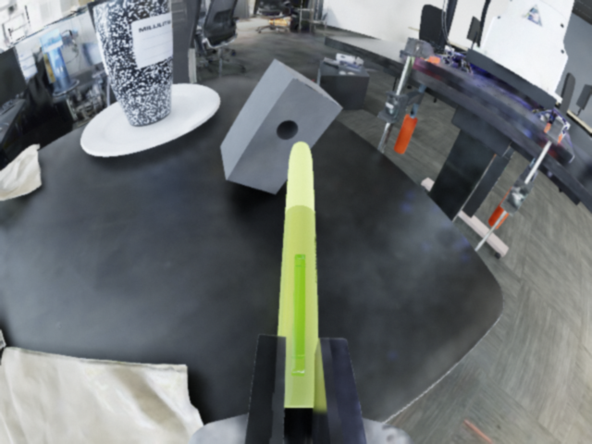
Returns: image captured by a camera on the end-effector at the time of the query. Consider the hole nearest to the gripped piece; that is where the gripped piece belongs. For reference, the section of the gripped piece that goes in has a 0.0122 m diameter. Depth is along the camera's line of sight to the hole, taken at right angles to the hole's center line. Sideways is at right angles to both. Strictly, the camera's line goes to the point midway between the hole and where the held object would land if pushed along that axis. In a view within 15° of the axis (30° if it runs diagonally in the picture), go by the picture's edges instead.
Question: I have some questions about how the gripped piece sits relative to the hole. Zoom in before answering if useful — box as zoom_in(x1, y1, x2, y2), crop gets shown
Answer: zoom_in(240, 70, 370, 200)
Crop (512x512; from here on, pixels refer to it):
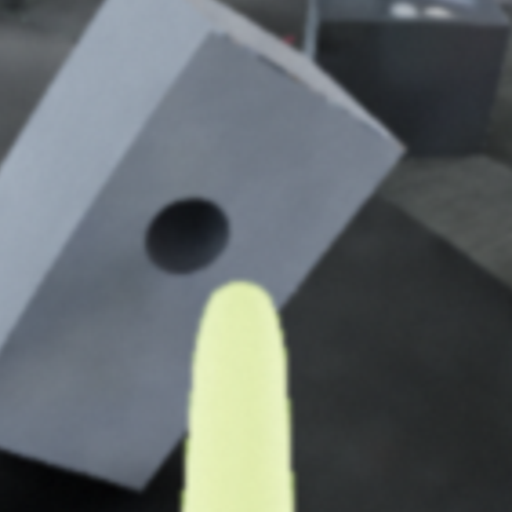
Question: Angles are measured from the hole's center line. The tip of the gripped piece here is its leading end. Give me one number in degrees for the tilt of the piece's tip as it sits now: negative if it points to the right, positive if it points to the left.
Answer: -17°
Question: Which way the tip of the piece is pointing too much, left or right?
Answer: It points too much to the right.
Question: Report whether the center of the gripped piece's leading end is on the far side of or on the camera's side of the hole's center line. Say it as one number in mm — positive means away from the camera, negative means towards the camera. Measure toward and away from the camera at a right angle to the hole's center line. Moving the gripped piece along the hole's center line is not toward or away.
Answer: -4.1
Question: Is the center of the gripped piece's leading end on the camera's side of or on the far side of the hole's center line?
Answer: camera's side
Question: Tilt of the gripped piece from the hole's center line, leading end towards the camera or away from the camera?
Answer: away
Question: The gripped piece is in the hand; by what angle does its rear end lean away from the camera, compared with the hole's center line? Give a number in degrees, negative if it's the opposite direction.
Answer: -9
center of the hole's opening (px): (187, 237)
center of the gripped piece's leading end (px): (240, 305)
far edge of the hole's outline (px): (205, 267)
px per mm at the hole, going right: 6.0
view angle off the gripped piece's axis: 33 degrees
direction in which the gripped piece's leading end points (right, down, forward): [0.02, -0.76, 0.65]
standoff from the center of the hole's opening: 28.2 mm
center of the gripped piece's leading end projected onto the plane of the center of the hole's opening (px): (185, 214)
